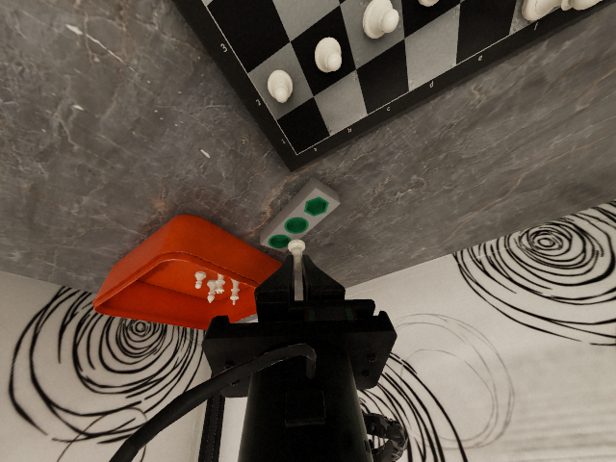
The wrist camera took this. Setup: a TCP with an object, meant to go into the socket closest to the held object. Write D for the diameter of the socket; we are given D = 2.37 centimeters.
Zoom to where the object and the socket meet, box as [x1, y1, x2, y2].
[240, 190, 340, 290]
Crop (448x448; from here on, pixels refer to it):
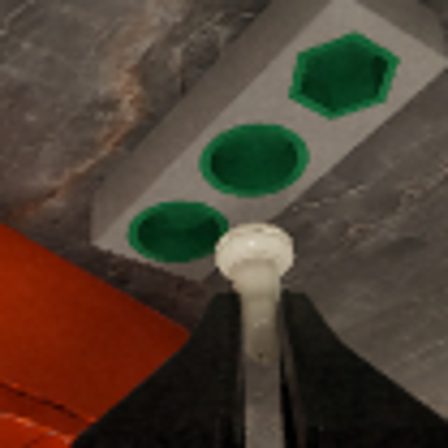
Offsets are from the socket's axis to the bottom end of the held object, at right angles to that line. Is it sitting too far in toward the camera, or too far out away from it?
Too far in toward the camera
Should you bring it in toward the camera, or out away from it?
Out away from it
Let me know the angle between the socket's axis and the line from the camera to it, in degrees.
48°
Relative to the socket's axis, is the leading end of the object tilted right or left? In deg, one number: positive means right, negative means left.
1
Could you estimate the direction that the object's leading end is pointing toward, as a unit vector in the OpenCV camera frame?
[-0.11, -0.77, 0.63]
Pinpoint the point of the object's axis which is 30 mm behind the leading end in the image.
(263, 354)
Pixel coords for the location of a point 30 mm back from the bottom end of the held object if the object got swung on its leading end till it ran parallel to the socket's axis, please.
(266, 352)
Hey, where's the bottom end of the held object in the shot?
(253, 243)
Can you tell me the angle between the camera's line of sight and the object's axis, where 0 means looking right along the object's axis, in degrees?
55°
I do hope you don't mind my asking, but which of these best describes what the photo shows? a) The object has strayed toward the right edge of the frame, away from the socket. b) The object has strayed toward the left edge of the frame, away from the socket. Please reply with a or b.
b
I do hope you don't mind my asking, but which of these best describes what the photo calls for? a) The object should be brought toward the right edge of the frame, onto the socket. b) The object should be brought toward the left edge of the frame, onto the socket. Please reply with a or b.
a
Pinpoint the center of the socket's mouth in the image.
(254, 161)
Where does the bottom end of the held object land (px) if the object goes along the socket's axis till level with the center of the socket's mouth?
(242, 149)
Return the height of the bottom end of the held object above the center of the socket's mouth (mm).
31 mm
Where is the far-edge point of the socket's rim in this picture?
(257, 190)
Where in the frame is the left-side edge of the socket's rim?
(210, 167)
